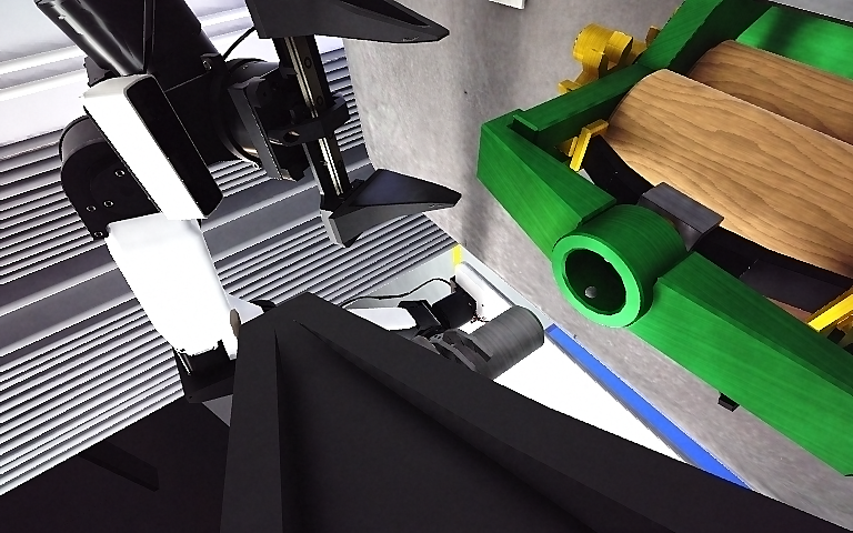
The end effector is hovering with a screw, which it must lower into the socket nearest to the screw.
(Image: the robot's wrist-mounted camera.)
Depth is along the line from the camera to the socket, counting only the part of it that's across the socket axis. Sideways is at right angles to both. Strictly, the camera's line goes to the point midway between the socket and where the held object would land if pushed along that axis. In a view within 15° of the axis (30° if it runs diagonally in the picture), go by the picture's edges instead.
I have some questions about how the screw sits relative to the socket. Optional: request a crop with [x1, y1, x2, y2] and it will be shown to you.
[380, 160, 690, 470]
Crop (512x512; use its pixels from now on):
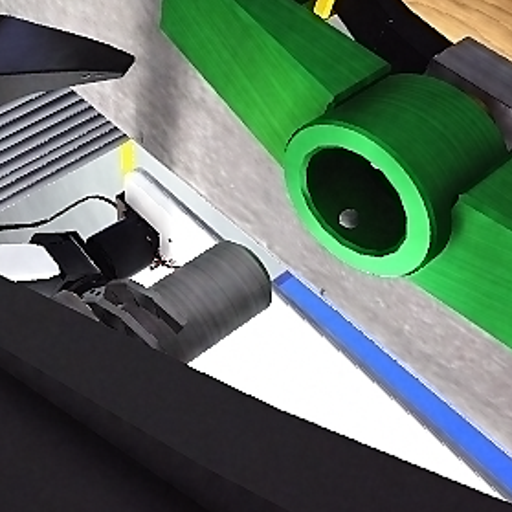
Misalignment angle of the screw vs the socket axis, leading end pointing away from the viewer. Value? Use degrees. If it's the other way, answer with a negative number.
-1
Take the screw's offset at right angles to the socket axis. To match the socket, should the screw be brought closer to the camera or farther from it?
Farther
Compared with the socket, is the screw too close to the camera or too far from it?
Too close
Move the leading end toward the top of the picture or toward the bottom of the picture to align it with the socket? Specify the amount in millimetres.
0 mm
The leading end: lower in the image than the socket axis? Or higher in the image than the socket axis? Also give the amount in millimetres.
0 mm
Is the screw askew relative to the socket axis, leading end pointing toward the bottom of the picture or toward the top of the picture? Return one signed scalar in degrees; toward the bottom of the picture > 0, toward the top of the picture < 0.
1
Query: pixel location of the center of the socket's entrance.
[349, 201]
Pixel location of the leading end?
[249, 269]
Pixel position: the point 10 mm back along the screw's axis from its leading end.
[199, 303]
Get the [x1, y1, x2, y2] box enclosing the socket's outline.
[302, 149, 403, 254]
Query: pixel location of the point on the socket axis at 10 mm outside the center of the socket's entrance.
[307, 230]
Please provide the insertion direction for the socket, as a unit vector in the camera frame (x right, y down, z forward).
[0.82, -0.45, 0.34]
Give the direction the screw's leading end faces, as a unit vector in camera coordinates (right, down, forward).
[0.83, -0.45, 0.32]
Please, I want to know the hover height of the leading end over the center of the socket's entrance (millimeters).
25 mm
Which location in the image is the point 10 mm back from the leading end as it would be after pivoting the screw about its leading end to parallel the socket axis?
[199, 304]
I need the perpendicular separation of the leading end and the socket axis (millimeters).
3 mm
